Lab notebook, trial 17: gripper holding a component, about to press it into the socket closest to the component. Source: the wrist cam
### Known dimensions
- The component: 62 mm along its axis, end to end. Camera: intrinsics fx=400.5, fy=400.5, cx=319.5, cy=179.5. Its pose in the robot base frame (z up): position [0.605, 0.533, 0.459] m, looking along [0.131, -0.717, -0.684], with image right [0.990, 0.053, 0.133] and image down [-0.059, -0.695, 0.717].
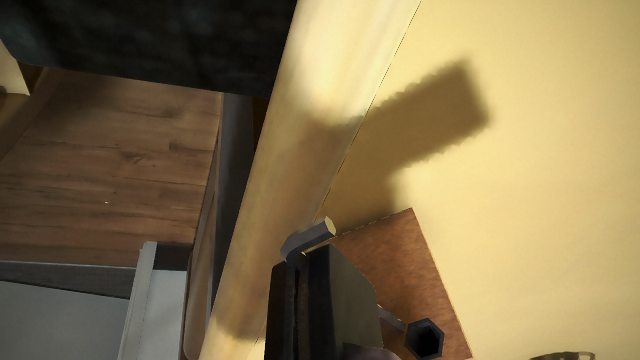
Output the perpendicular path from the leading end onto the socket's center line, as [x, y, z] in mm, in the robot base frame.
[5.3, 2.7, 4.9]

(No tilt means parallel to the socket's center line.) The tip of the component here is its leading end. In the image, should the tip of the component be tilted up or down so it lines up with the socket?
down

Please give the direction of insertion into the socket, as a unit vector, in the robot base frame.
[0.45, -0.89, 0.00]

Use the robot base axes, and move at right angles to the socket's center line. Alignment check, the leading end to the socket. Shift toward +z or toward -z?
+z

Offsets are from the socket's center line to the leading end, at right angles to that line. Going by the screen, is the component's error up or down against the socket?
The error is up on the screen.

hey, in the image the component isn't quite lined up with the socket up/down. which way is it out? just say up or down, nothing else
up

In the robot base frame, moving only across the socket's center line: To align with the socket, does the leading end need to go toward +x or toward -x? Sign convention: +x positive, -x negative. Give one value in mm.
+5.3

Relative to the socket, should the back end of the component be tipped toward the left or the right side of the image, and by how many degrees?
Toward the right side, 9 degrees

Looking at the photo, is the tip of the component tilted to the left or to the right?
To the right.

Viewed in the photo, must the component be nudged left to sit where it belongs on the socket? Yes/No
No
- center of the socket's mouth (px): (424, 339)
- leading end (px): (399, 327)
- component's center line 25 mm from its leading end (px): (361, 302)
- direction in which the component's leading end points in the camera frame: [0.54, 0.52, 0.66]
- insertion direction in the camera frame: [0.40, 0.59, 0.70]
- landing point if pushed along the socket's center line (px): (401, 329)
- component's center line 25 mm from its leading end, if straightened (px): (375, 295)
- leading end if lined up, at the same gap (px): (423, 337)
